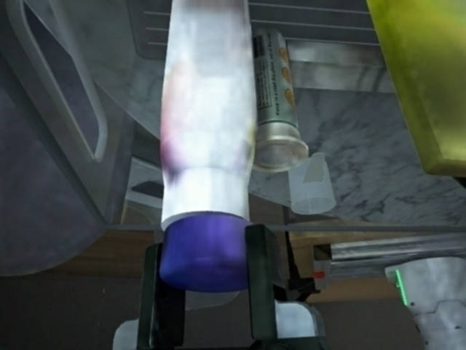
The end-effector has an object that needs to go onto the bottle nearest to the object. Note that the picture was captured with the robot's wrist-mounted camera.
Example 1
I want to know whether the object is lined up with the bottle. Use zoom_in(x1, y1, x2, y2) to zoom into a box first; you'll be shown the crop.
zoom_in(160, 140, 330, 310)
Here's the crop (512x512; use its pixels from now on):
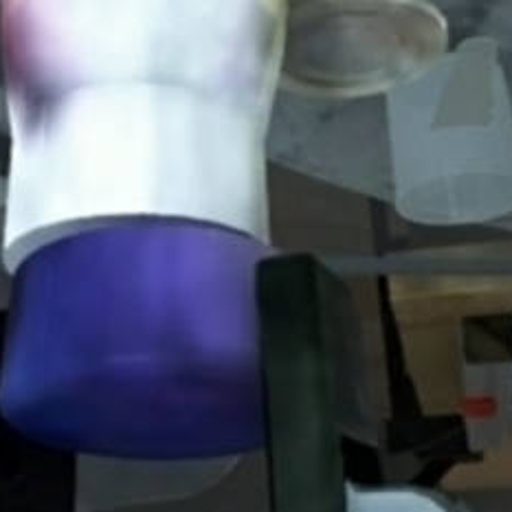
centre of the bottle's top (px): (137, 264)
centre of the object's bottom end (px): (160, 287)
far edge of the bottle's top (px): (138, 304)
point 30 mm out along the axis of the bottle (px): (134, 500)
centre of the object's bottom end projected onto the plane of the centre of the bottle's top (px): (160, 265)
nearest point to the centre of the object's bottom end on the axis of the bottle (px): (137, 286)
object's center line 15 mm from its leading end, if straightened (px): (160, 401)
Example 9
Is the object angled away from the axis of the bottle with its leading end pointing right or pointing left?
right
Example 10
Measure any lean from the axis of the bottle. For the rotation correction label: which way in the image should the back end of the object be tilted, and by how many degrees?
Right, 2°
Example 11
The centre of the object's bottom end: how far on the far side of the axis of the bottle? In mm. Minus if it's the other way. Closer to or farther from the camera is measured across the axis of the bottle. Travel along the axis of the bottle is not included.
+0.5
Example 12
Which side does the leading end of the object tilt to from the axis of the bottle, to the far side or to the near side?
far side
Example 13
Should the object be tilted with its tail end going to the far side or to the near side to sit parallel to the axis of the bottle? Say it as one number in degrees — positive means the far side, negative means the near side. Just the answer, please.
+5
